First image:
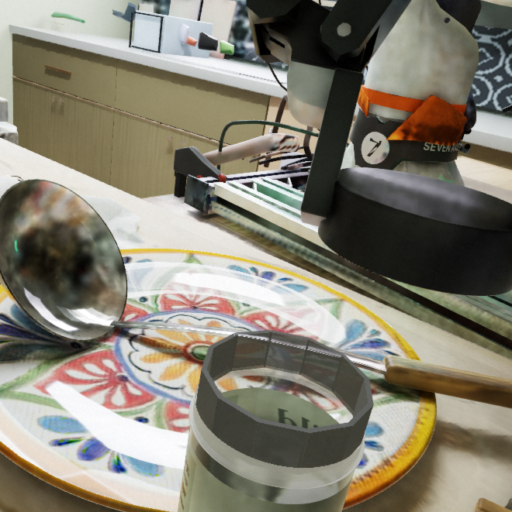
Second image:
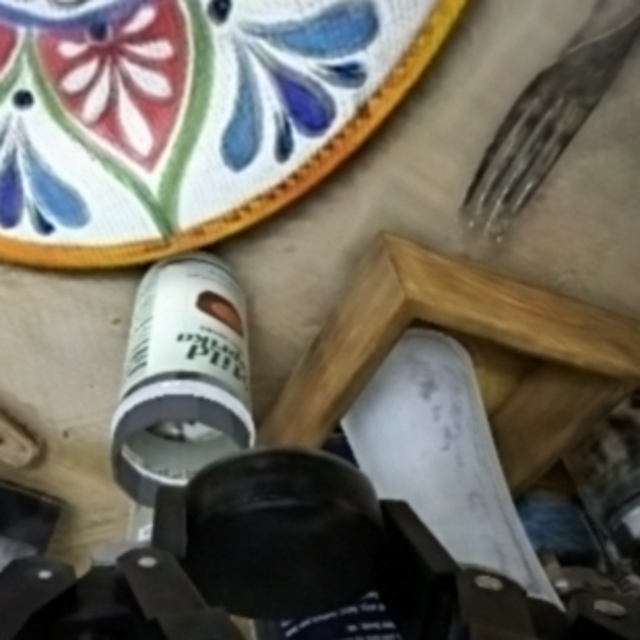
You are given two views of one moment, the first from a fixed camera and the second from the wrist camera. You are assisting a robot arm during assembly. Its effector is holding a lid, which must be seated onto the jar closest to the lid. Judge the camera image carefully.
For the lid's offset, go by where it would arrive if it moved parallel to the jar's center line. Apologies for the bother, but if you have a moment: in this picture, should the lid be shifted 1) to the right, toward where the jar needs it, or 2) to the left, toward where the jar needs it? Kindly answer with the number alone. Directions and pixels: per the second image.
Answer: 2
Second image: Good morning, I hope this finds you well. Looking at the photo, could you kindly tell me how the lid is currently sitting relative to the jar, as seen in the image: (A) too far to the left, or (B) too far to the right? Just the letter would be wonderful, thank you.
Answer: B
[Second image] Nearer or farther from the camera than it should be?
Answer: nearer
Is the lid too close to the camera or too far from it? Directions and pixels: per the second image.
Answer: Too close
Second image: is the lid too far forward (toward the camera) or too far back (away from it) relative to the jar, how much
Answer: too far forward, 18.1 mm
